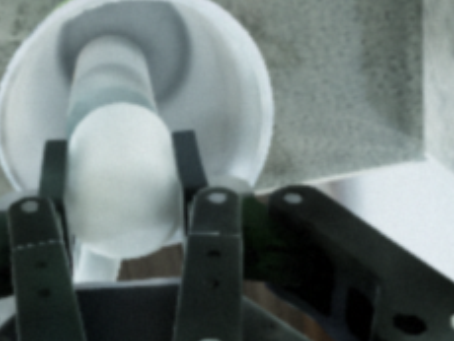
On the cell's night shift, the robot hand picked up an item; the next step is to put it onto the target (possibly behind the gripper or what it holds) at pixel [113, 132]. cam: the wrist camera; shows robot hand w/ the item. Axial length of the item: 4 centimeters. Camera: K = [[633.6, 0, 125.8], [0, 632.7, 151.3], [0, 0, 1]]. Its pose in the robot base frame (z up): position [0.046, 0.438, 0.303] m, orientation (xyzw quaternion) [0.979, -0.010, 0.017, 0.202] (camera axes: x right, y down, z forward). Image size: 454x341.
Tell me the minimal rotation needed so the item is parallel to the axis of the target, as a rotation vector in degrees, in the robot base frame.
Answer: [-3, 0, 0]

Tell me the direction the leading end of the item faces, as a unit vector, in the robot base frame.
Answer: [0.00, 0.06, -1.00]

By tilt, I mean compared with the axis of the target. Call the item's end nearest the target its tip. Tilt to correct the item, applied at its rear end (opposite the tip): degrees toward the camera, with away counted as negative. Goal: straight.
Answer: 3°

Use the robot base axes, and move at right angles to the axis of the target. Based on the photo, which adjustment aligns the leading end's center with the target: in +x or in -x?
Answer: -x

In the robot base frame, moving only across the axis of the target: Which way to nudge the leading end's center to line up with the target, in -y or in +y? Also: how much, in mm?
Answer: -y, 1 mm
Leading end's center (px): (120, 149)
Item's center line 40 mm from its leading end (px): (125, 212)
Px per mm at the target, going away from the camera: 2.5
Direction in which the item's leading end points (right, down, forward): [-0.04, -0.45, 0.89]
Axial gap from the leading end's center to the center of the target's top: 18 mm
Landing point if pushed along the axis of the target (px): (119, 130)
